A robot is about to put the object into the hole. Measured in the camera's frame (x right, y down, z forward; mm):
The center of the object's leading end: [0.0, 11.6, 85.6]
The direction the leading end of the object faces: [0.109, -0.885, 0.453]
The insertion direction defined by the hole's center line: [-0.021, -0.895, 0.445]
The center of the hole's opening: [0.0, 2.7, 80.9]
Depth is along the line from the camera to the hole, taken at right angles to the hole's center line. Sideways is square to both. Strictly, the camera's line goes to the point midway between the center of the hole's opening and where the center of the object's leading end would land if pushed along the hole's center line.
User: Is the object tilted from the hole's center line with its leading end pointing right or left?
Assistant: Right
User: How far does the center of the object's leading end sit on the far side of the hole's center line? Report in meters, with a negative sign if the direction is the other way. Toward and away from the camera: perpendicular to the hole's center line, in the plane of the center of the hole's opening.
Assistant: 0.0082
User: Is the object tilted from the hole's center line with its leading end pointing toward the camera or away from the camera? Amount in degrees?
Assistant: Away, 1°
